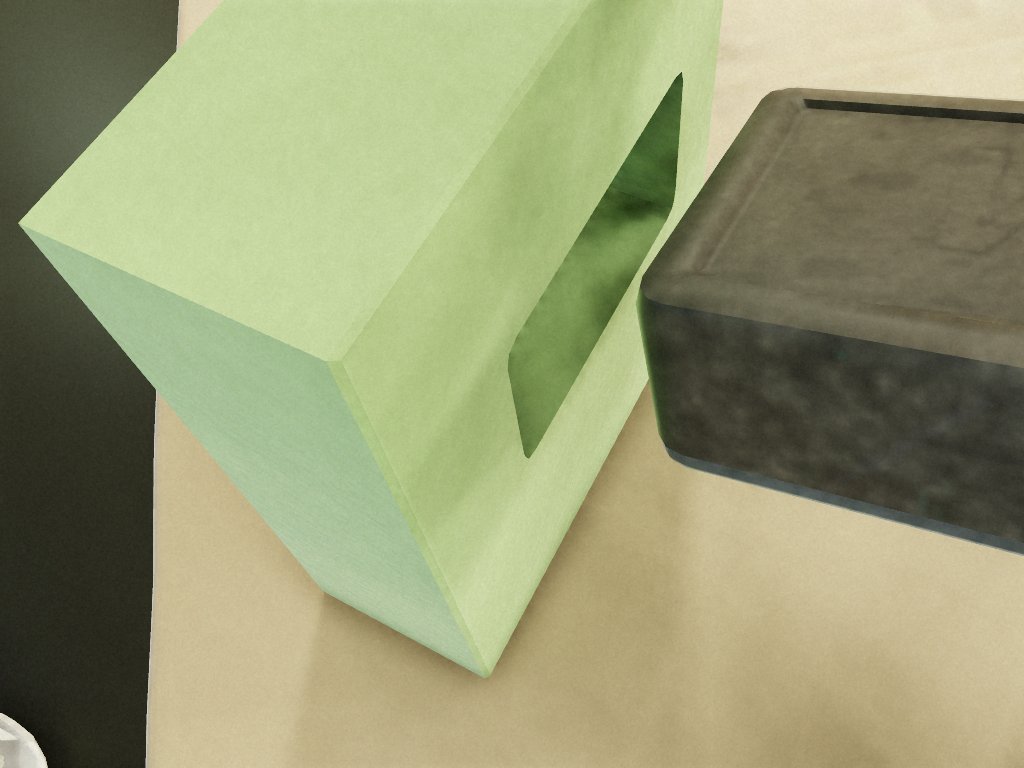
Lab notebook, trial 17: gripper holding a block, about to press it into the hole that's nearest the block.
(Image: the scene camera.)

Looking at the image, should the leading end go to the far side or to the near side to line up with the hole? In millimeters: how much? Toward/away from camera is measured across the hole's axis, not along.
Far side, 0.5 mm

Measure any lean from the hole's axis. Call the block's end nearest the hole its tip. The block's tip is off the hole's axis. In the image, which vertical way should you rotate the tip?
Up

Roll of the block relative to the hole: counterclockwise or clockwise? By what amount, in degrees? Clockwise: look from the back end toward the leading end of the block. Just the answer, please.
Clockwise, 12.3 degrees

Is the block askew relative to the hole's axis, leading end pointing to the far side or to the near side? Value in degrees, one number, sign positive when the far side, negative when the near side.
10.1

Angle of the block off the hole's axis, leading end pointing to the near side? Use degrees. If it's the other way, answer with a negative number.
-10.1

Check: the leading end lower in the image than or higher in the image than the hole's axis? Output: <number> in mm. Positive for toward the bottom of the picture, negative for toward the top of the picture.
-5.7

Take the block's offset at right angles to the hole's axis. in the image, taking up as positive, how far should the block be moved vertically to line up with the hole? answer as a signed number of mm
-5.7 mm

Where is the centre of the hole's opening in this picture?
[603, 268]

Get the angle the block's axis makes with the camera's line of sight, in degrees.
70.4 degrees

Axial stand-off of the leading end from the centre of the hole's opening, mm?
14.2 mm

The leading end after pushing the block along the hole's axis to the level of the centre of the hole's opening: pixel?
[617, 230]

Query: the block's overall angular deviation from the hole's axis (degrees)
14.4 degrees
